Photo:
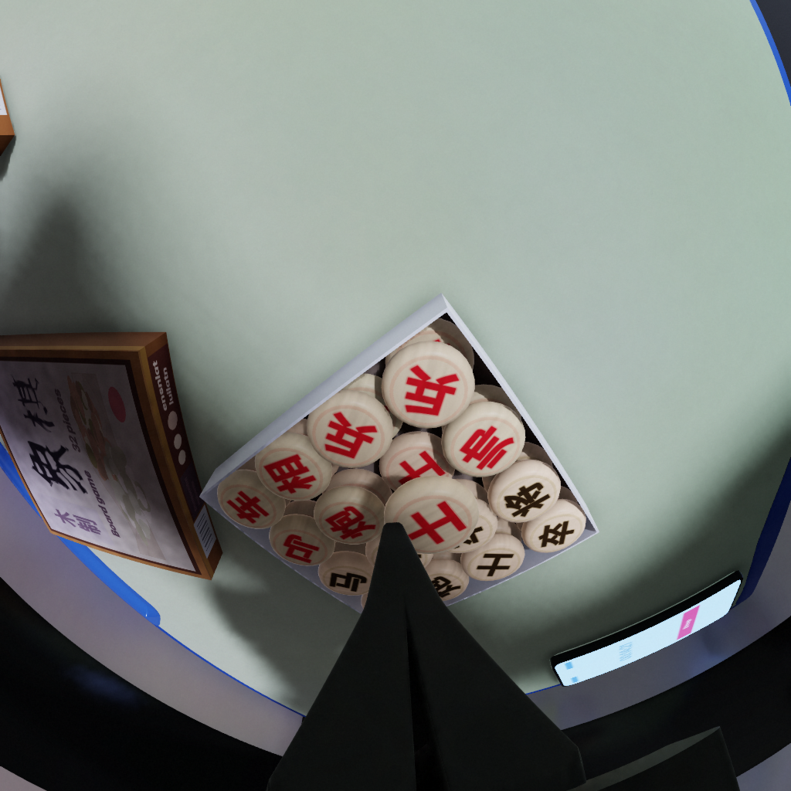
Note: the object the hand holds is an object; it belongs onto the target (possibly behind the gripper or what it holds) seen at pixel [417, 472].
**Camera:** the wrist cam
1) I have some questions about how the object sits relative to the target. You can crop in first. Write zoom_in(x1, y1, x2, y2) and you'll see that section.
zoom_in(320, 390, 490, 560)
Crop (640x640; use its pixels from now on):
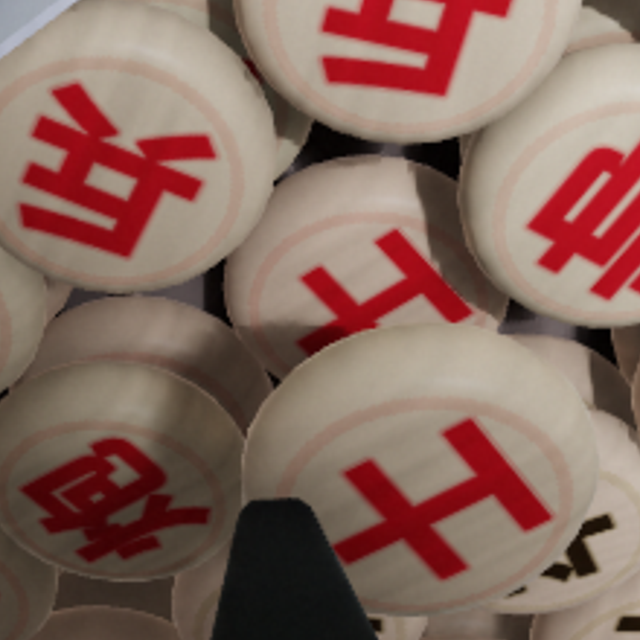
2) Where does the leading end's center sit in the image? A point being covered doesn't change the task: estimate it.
[416, 441]
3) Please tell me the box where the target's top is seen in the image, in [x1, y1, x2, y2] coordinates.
[232, 199, 505, 409]
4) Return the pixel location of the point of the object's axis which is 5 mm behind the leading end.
[421, 484]
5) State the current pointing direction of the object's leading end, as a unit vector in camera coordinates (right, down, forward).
[0.00, -0.42, 0.91]
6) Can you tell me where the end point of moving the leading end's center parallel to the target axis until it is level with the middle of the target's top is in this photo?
[403, 266]
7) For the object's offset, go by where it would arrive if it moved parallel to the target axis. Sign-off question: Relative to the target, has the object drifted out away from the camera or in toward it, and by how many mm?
In toward the camera, 5 mm
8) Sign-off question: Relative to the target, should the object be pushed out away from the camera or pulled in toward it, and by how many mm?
Out away from the camera, 5 mm
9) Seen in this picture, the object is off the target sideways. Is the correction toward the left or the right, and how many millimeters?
Toward the left, 3 mm
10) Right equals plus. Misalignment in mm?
3 mm
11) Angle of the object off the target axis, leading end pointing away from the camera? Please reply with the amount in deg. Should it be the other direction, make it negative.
3.1
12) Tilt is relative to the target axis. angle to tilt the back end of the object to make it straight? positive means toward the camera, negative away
-3.1°
